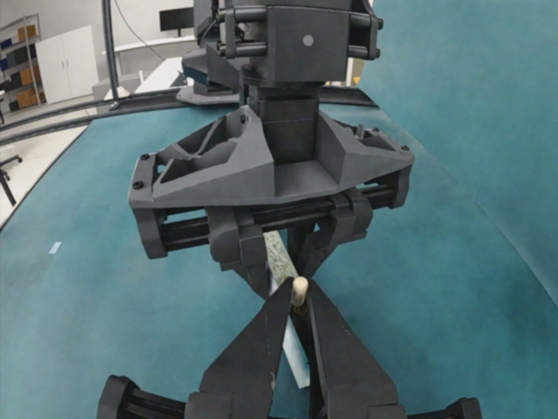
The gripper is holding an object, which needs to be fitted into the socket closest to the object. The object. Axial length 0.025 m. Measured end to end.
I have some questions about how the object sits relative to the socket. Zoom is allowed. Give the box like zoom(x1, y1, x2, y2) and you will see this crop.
zoom(250, 240, 350, 340)
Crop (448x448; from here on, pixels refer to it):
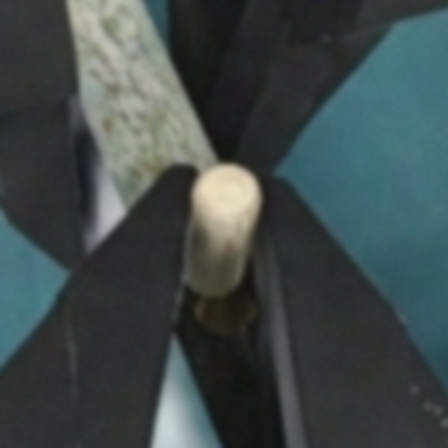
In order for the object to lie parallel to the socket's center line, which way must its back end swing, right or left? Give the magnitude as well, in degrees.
left, 1°
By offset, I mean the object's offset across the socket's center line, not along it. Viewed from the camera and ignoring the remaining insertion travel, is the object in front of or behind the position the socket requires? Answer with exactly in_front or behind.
behind
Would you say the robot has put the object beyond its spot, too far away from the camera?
Yes
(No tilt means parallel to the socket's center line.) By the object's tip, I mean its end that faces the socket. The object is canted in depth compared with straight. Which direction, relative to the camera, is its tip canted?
Away from the camera
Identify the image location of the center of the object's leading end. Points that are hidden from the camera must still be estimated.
[210, 275]
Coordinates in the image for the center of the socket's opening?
[226, 308]
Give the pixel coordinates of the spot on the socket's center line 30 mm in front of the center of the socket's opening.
[252, 174]
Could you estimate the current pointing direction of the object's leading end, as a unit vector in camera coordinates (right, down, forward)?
[-0.03, 0.69, 0.72]
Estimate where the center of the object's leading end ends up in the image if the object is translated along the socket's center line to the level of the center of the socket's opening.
[209, 281]
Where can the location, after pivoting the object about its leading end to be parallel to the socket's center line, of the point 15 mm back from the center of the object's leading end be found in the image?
[221, 211]
